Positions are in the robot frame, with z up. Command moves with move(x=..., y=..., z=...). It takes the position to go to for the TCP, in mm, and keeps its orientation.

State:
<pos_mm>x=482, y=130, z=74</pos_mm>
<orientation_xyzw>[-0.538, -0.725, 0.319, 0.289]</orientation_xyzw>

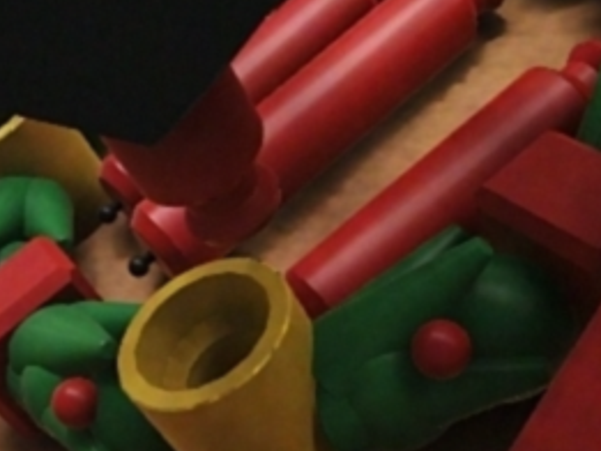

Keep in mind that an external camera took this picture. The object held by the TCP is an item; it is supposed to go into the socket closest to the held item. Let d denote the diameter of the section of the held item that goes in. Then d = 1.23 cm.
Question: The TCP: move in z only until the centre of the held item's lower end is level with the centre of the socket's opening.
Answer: move(x=482, y=130, z=65)
